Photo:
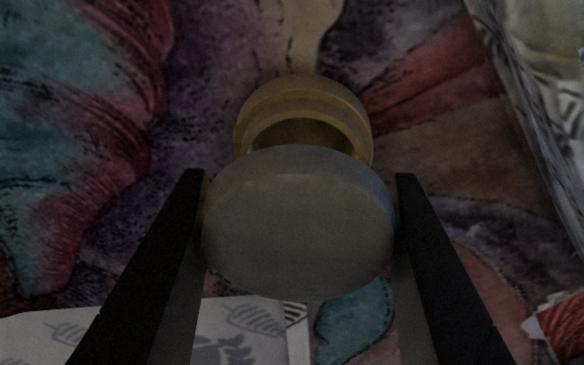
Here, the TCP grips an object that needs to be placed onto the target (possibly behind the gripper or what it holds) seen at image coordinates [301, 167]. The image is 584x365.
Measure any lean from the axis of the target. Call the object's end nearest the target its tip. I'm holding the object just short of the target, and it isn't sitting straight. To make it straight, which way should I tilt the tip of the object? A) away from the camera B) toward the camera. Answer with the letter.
A

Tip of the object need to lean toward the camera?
No

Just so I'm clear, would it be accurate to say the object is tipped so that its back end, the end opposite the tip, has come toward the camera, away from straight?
No

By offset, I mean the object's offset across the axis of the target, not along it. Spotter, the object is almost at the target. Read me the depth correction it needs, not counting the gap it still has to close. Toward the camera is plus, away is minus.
-6.6 mm

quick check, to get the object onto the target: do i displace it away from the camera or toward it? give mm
away from the camera, 6.6 mm

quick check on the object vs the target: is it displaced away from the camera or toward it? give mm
toward the camera, 6.6 mm
